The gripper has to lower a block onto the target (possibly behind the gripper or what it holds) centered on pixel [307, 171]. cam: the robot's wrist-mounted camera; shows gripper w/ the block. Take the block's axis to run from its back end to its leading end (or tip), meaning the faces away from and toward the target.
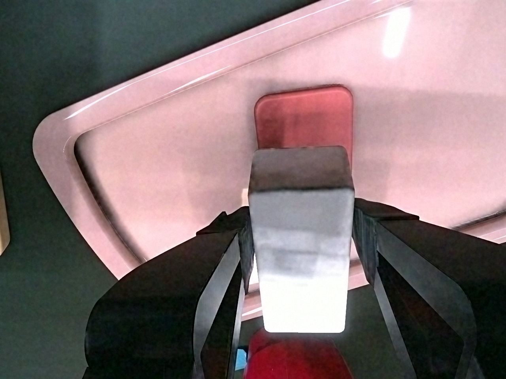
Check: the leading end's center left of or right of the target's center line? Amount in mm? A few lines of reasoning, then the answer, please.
Leading end at [301, 223], target at [307, 171]
Gap along the axis ≈ 37.1 mm
Pushed straight on, it lands at [288, 174]
Its miss has a component of 18.4 px left
Scale that way ≈ 2.17 px/mm
Offset = 18.4 / 2.17 = 8.5 mm
So: 8.5 mm left
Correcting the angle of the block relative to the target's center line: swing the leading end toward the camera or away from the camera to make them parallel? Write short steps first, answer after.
Leading end at [301, 223]
20 mm back along its center line: [302, 261]
If it were straight, that would be at [310, 258]
The difference has a component of 2.0 px away from the camera
At about 2.1 px/mm, that's 2.0 / 2.1 = 1.0 mm
Its back end leans asin(1.0 / 20) = 3° that way, so its leading end points toward the camera
So: Away
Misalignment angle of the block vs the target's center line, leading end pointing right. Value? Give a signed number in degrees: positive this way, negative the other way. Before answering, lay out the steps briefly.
Leading end at [301, 223]
20 mm back along its center line: [302, 261]
If it were straight, that would be at [310, 258]
The difference has a component of 8.3 px left
At about 2.87 px/mm, that's 8.3 / 2.87 = 2.9 mm
Its back end leans asin(2.9 / 20) = 8° that way, so its leading end points right
So: 8
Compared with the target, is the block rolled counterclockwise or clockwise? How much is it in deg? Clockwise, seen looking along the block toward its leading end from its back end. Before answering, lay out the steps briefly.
Across its leading end, its midline runs from [262, 223] to [340, 222]
Matched to the target, that would run from [262, 224] to [340, 221]
So it's rolled about 1° clockwise
So: 1 degree clockwise
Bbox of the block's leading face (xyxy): [254, 143, 344, 282]
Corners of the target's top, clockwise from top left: [251, 98], [355, 84], [351, 230], [269, 240]
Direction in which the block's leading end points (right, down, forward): [0.07, -0.62, 0.78]
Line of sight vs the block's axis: 43 degrees
